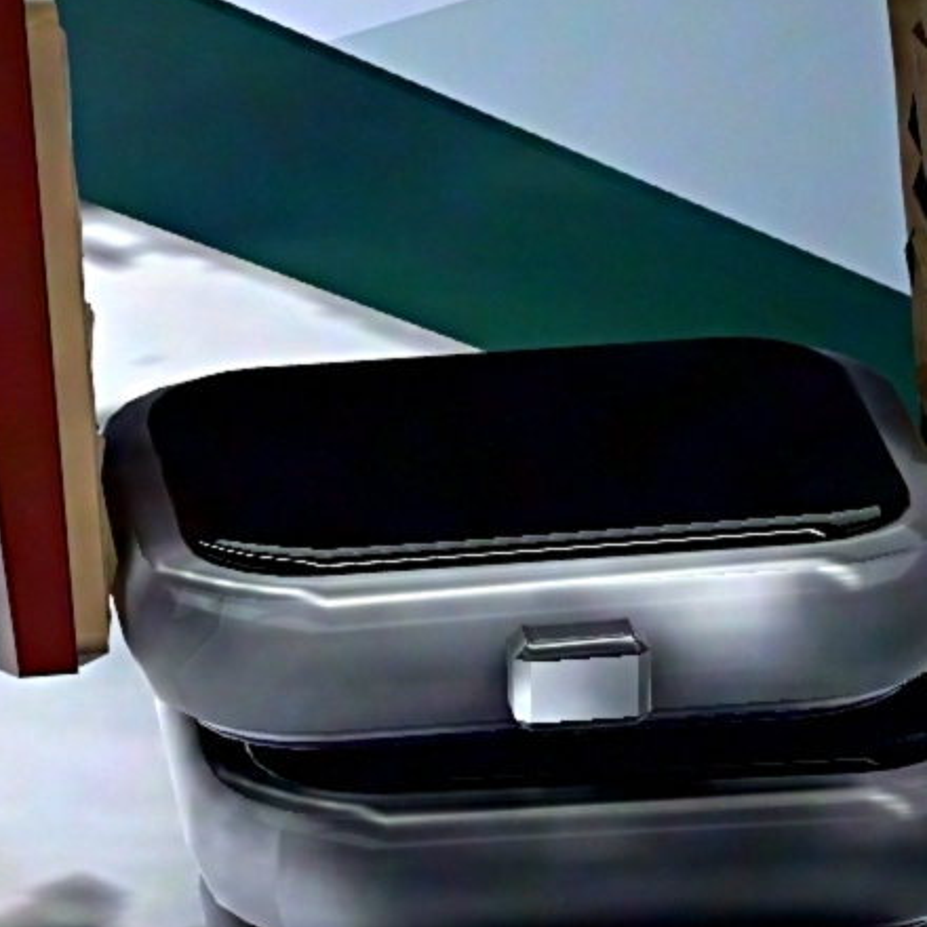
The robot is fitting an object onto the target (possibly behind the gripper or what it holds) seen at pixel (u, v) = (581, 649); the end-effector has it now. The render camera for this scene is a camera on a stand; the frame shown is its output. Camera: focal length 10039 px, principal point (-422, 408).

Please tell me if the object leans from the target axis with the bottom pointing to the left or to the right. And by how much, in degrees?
1° right
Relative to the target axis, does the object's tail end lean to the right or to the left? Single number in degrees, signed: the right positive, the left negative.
-1
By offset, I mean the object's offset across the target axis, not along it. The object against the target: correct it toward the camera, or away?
away
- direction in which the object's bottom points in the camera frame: [0.05, 0.94, 0.33]
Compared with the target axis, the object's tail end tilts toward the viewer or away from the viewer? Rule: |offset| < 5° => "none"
none
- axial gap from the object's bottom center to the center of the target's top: 1.8 mm
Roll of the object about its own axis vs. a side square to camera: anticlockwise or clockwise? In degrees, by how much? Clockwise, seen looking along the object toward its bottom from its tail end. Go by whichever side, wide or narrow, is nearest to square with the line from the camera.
7° anticlockwise
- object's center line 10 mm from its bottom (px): (523, 503)
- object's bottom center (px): (527, 657)
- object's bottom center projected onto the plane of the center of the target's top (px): (527, 684)
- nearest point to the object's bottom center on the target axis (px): (581, 622)
